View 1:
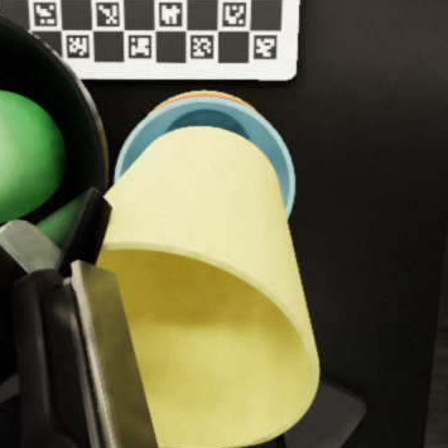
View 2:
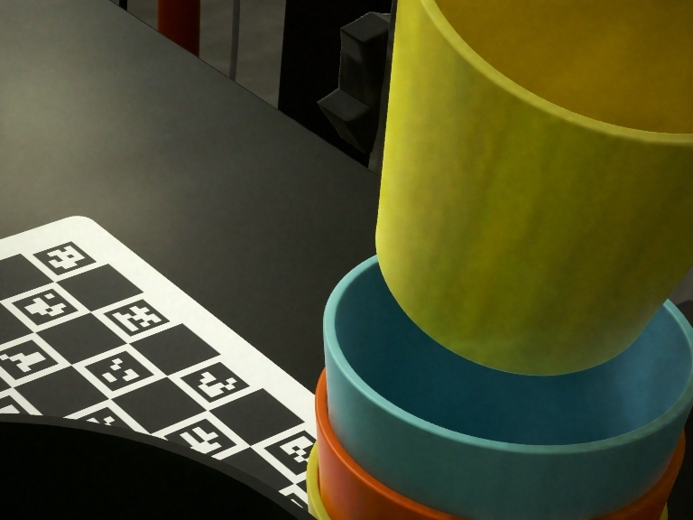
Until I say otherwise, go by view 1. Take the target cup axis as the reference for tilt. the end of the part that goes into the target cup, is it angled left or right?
right
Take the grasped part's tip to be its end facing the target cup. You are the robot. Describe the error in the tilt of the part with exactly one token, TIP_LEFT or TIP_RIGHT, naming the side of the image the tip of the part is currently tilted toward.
TIP_RIGHT
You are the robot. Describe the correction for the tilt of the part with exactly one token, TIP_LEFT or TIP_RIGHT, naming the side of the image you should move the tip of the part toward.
TIP_LEFT
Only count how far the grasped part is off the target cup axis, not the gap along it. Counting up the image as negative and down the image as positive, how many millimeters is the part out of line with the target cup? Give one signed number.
-3 mm
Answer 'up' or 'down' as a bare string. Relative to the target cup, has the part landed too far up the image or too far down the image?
up
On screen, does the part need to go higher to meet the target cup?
No
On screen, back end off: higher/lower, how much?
Lower, 18°
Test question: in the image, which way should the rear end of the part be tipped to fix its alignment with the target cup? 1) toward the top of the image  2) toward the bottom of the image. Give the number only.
1
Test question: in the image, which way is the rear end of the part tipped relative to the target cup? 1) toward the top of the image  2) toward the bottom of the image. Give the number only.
2
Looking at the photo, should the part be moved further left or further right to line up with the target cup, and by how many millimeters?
Further left, 1 mm
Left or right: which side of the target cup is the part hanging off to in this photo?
right
